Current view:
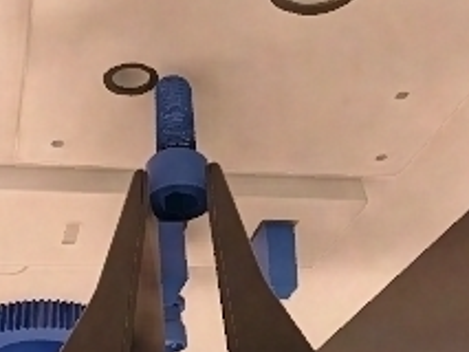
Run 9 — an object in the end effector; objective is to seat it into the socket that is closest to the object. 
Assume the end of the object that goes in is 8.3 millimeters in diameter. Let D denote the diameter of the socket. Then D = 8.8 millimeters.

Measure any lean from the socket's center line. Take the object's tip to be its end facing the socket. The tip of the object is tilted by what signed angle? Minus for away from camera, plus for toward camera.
-6.4°
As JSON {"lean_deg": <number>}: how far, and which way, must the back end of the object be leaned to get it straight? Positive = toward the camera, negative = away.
{"lean_deg": -6.4}
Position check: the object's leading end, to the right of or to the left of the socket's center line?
Right
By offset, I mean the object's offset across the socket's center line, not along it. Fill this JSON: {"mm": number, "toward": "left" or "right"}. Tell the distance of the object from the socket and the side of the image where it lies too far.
{"mm": 9.4, "toward": "right"}
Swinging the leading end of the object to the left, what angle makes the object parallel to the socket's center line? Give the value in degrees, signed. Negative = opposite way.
2.3
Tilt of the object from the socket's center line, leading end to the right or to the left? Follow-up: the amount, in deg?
2.3 deg right
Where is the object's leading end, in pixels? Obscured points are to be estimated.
[173, 87]
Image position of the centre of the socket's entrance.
[130, 79]
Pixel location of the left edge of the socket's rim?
[111, 81]
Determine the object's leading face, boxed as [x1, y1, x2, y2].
[154, 75, 191, 100]
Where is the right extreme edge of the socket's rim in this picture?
[150, 78]
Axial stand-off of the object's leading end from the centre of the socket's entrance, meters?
0.0030 m
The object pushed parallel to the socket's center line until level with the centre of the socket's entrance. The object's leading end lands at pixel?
[171, 76]
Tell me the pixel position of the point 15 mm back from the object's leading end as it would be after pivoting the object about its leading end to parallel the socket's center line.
[179, 148]
